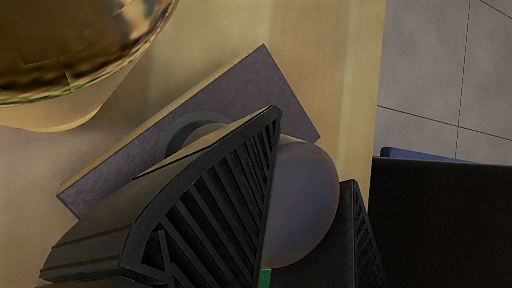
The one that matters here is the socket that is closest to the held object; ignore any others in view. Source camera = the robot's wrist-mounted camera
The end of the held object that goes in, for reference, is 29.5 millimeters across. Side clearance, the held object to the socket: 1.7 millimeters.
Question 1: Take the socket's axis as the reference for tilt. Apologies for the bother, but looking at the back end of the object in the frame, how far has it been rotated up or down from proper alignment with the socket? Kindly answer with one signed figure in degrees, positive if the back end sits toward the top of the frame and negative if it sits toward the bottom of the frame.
-12°

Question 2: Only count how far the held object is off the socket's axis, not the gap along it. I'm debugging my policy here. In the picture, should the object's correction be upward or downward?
Downward

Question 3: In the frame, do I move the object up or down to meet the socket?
down

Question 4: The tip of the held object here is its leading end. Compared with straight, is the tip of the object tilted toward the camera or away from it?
The tip is tilted 7° toward the camera.

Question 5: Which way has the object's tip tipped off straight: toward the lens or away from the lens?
Toward the lens, by 7°.

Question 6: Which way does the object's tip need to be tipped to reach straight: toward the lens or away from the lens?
Away from the lens, by 7°.

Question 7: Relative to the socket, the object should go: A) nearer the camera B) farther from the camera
B
